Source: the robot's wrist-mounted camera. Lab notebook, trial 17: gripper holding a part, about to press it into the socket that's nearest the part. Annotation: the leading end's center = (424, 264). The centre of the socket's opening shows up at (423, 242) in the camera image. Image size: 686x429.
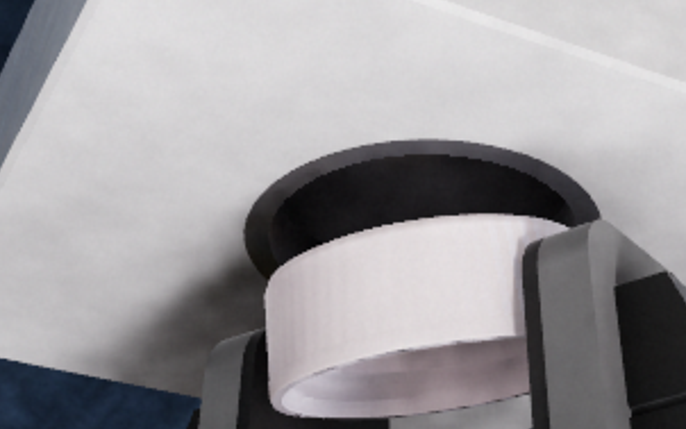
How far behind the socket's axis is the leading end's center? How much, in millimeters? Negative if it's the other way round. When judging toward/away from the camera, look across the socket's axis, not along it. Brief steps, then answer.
Leading end at (424, 264), socket at (423, 242)
Gap along the axis ≈ 6.6 mm
Pushed straight in, it lands at (423, 207)
Its miss has a component of 34.9 px toward the viewer
Scale that way ≈ 5.02 px/mm
Offset = 34.9 / 5.02 = 7.0 mm
Answer: -7.0
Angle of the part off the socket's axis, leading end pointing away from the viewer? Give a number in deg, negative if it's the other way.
-13
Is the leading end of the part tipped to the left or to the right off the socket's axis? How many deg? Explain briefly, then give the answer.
Leading end at (424, 264)
10 mm back along its center line: (439, 366)
If it were straight, that would be at (426, 359)
The difference has a component of 13.2 px to the right
At about 10.54 px/mm, that's 13.2 / 10.54 = 1.3 mm
Its rear end leans asin(1.3 / 10) = 7° that way, so its leading end points to the left
Answer: Left, 7 degrees
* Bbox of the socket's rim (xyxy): [269, 154, 577, 315]
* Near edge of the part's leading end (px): (428, 212)
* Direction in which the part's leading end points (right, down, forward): [-0.14, -0.87, 0.48]
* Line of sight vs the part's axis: 74 degrees
